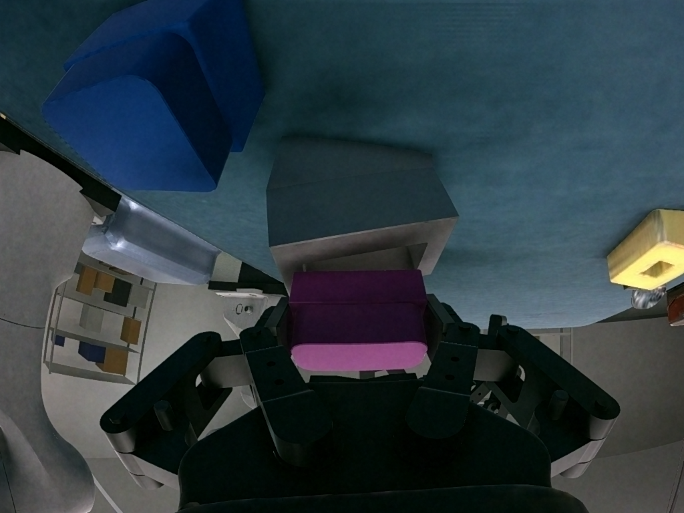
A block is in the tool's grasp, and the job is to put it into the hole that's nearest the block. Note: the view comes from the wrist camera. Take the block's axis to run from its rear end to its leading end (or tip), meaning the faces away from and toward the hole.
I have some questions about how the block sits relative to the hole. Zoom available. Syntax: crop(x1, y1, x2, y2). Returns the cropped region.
crop(240, 160, 490, 410)
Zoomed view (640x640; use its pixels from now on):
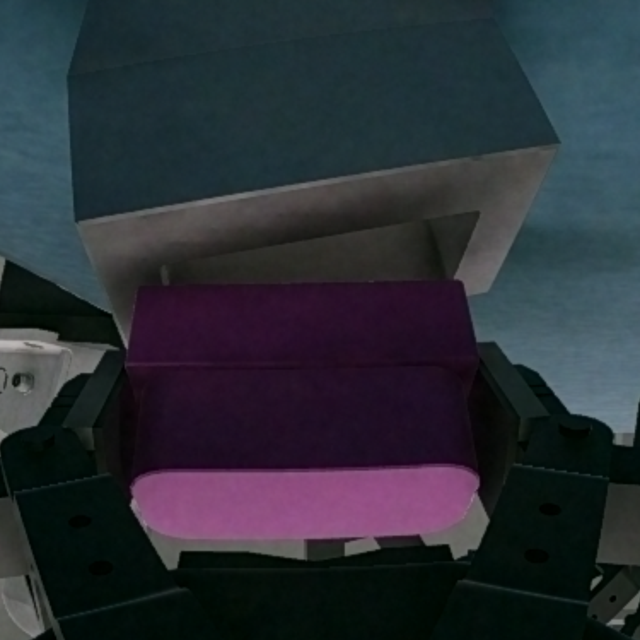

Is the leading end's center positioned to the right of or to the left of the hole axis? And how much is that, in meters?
left, 0.0069 m

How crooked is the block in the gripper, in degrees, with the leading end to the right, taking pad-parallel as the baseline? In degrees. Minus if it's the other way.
0

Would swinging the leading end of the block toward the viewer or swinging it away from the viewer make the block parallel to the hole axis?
toward

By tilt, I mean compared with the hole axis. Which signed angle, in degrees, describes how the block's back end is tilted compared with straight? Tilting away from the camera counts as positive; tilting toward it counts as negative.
-16°

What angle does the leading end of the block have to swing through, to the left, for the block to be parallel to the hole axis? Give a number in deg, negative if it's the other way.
+9
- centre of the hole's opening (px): (321, 278)
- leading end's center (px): (300, 333)
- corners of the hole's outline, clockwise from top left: (158, 265), (482, 209), (449, 287), (177, 338)
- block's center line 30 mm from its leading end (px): (304, 464)
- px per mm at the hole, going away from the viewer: 2.2
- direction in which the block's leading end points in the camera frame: [0.01, -0.71, 0.71]
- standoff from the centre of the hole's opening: 0.0104 m
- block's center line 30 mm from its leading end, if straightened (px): (334, 475)
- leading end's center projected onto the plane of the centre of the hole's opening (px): (289, 288)
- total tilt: 18°
